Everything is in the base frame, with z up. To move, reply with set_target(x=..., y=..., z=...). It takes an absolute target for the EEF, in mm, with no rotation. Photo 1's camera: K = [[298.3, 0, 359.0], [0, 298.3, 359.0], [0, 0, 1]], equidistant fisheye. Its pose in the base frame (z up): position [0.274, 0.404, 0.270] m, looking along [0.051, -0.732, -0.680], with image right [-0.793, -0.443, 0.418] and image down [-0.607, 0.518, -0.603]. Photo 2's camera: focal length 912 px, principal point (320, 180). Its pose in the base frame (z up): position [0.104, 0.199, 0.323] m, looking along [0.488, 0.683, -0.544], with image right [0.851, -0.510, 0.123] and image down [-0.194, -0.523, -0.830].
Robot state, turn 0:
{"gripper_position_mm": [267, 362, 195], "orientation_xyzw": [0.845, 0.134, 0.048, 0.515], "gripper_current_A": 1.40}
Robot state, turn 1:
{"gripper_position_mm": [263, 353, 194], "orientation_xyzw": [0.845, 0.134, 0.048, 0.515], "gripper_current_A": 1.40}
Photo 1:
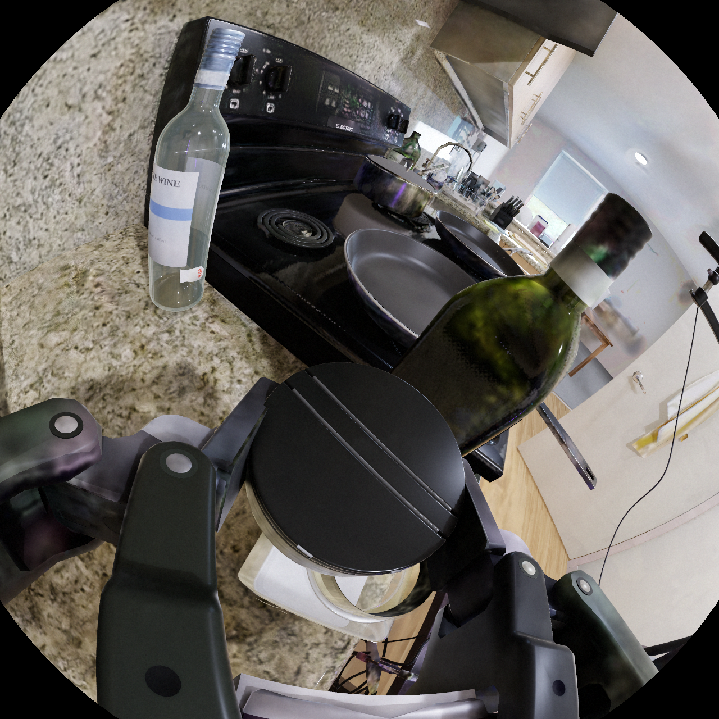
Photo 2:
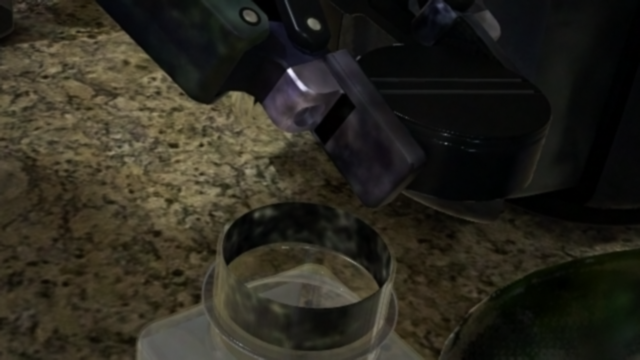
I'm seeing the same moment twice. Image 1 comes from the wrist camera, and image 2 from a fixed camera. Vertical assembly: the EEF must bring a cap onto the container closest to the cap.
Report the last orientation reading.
[0.845, 0.134, 0.048, 0.515]

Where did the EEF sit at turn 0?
[267, 362, 195]
